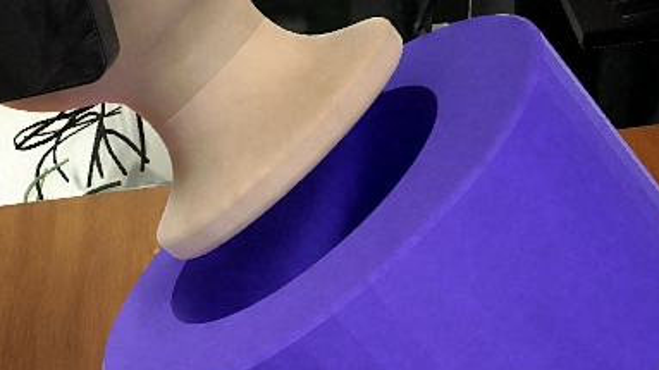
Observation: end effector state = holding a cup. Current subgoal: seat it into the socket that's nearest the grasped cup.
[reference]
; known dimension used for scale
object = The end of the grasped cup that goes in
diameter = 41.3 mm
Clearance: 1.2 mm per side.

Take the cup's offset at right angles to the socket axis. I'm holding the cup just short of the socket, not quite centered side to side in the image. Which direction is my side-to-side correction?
Leftward.
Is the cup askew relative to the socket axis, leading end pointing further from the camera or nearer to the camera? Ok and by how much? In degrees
6° nearer
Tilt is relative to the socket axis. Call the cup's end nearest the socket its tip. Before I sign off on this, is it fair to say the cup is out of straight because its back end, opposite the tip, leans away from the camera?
Yes
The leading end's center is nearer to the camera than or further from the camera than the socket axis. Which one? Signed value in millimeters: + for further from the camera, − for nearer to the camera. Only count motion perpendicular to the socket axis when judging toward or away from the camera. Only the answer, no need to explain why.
6
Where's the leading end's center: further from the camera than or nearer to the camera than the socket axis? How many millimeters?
6 mm further
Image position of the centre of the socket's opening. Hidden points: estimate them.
[295, 203]
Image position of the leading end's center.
[286, 153]
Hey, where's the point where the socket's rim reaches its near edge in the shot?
[333, 249]
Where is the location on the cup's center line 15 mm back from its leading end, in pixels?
[209, 74]
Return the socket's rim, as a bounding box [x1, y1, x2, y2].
[171, 85, 437, 324]
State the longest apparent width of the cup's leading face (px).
317
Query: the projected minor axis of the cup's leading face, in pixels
56
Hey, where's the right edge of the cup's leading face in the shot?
[403, 39]
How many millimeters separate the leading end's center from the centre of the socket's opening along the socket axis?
4 mm
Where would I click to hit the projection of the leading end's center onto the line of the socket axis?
[274, 180]
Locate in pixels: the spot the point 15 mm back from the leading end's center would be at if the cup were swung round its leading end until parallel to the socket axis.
[214, 71]
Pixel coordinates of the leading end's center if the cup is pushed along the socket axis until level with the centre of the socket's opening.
[306, 176]
